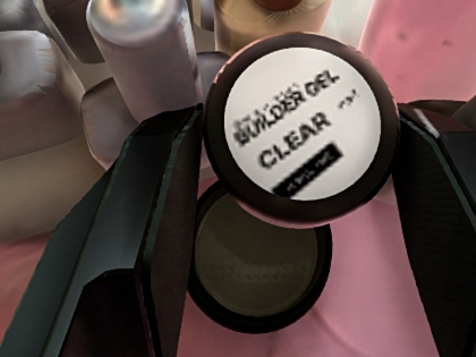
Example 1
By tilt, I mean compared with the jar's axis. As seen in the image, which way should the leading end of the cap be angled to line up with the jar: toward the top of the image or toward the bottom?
bottom
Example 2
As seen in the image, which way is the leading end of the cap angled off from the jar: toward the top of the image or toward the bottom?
top
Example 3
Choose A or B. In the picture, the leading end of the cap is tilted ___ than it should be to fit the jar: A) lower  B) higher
B
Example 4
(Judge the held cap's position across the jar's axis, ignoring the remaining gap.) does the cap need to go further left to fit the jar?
yes
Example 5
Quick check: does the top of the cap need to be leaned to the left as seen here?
No.
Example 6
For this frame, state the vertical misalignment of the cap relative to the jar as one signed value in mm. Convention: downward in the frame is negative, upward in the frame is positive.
+19.7 mm
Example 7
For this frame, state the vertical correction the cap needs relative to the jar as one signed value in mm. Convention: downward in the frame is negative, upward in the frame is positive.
-19.7 mm
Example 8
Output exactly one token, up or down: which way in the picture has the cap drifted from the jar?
up
